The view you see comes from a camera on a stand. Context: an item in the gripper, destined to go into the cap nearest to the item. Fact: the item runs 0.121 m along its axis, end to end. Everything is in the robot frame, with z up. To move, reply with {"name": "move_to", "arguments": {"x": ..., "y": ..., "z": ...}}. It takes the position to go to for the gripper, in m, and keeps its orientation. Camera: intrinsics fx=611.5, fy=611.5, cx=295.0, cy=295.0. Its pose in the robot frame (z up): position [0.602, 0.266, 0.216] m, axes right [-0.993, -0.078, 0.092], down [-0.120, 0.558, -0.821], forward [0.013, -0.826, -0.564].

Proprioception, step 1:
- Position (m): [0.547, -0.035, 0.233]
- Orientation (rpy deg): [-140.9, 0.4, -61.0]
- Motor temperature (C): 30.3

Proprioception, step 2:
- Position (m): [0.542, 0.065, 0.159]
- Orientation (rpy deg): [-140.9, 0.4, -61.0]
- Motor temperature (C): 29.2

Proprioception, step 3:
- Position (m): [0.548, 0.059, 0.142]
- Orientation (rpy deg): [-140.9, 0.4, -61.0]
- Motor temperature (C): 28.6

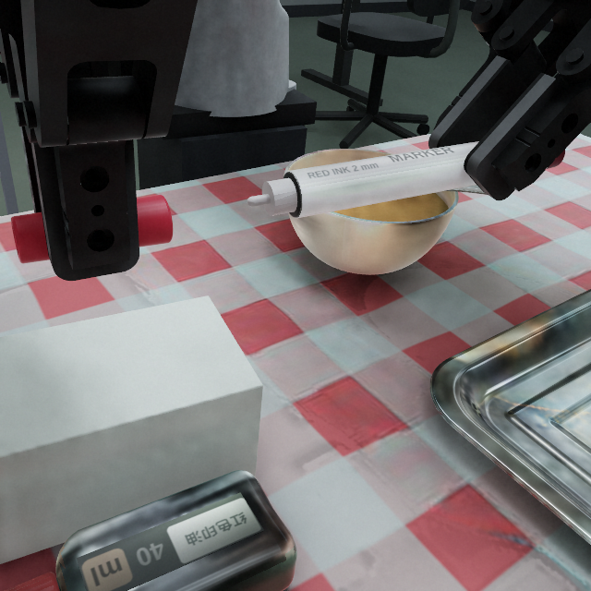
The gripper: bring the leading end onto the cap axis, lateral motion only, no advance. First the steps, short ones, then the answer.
Now at [0.548, 0.059, 0.142]
Move by [0.001, -0.002, -0.003]
x: 0.548 + 0.001 = 0.549
y: 0.059 - 0.002 = 0.057
z: 0.142 - 0.003 = 0.139
Final answer: {"name": "move_to", "arguments": {"x": 0.549, "y": 0.057, "z": 0.139}}

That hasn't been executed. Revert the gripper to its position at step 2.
{"name": "move_to", "arguments": {"x": 0.542, "y": 0.065, "z": 0.159}}

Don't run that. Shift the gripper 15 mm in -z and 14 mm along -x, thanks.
{"name": "move_to", "arguments": {"x": 0.534, "y": 0.059, "z": 0.127}}

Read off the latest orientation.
[-140.9, 0.4, -61.0]
